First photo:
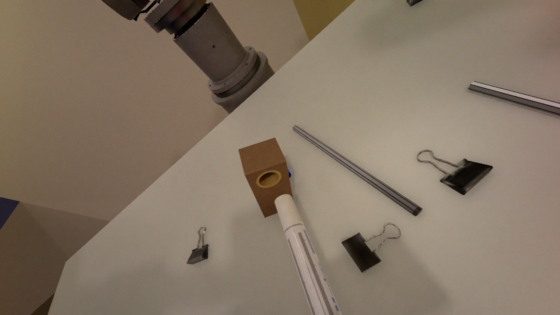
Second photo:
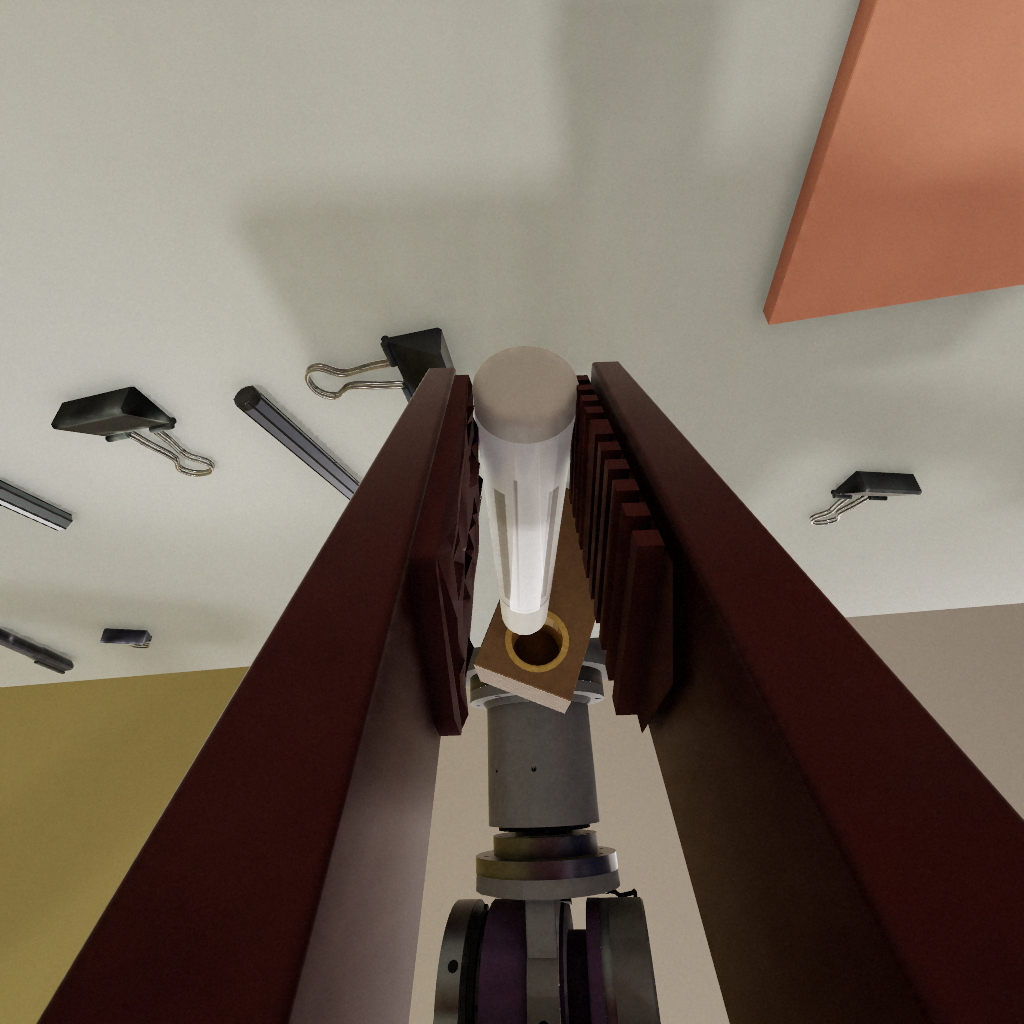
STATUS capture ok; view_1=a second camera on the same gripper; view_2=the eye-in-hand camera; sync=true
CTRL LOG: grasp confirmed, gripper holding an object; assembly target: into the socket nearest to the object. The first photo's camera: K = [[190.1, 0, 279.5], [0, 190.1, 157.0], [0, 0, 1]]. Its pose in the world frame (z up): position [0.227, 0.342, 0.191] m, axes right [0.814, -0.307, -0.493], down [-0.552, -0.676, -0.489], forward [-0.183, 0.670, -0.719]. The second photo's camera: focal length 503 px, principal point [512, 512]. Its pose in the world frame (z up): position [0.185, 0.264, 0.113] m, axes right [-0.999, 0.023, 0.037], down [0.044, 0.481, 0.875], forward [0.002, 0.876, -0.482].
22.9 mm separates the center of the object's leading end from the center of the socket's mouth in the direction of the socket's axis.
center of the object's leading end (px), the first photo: [282, 199]
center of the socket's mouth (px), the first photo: [269, 179]
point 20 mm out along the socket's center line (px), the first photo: [275, 198]
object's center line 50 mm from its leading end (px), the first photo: [307, 265]
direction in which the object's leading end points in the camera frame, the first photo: [-0.30, -0.67, 0.68]
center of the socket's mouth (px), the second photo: [537, 639]
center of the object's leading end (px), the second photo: [524, 613]
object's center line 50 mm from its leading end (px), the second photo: [524, 549]
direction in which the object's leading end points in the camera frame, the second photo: [0.02, 0.47, 0.88]
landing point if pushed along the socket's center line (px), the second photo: [524, 632]
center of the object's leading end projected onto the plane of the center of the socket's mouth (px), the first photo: [274, 177]
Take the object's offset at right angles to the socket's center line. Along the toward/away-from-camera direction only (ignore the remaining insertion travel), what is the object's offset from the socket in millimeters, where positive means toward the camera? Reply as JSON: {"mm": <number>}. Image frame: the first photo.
{"mm": -1.0}
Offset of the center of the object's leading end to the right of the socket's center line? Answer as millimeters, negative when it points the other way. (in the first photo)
5.0
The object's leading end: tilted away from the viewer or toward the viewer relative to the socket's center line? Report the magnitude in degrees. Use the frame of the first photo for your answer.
away, 1 deg
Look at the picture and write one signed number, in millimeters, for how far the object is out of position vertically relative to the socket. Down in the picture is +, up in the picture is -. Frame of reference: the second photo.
-2.6 mm
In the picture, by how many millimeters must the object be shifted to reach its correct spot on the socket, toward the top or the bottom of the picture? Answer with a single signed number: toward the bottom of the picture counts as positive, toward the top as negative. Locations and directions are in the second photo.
+2.6 mm
